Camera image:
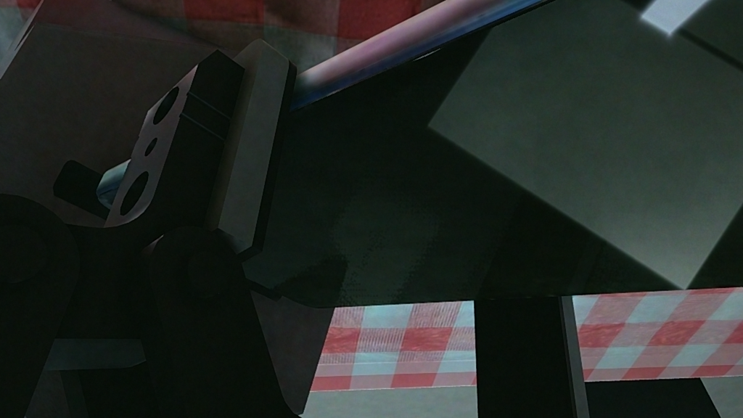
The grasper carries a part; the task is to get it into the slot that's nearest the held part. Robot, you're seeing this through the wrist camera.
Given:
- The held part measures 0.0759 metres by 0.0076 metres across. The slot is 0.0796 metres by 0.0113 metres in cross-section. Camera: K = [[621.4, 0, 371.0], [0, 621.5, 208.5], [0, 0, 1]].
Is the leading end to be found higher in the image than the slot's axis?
no
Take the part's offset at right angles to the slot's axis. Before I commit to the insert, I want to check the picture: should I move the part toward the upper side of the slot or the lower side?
Move it toward the upper side in the picture.
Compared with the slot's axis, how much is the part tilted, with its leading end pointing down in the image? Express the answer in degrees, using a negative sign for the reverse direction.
1
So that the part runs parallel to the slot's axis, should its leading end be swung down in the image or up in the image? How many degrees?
up, 1°
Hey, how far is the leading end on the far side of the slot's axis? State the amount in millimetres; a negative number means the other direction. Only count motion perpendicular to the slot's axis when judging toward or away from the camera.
1
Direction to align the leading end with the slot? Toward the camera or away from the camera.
toward
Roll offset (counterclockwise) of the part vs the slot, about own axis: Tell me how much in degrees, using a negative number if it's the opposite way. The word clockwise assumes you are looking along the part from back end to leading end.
0
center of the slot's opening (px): (184, 237)
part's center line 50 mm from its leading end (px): (319, 228)
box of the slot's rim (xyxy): [49, 157, 290, 303]
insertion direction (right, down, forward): [-0.66, 0.14, 0.74]
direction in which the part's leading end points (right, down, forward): [-0.66, 0.15, 0.73]
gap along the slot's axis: 17 mm
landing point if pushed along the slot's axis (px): (190, 254)
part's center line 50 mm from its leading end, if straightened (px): (319, 230)
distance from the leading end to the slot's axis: 5 mm
